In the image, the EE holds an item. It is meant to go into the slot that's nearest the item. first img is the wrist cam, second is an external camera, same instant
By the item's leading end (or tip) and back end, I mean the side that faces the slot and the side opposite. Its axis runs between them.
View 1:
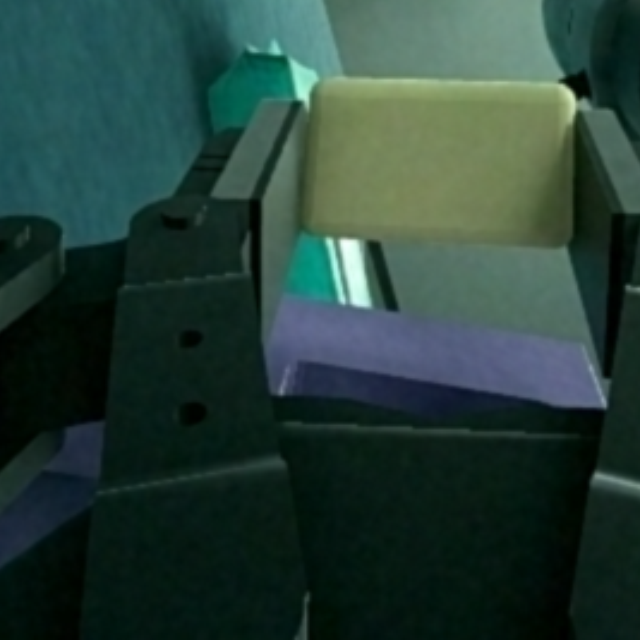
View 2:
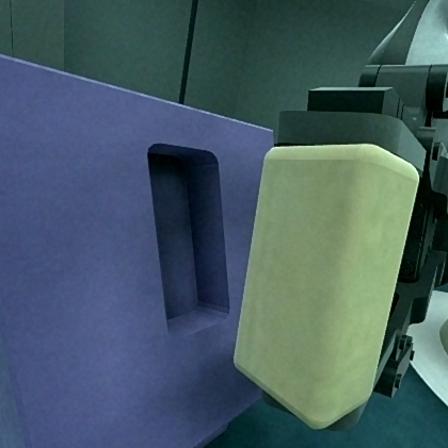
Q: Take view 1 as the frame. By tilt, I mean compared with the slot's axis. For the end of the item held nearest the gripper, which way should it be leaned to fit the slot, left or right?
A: right
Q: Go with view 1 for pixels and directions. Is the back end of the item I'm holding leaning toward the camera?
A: No.
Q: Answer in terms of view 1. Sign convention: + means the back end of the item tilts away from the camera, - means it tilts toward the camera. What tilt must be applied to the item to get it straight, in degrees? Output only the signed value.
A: -9
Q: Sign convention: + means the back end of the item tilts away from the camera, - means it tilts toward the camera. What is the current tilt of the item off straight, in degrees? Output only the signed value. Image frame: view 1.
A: +9
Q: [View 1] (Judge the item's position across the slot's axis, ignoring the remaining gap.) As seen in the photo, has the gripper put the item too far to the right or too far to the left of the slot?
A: It has put it too far to the left.
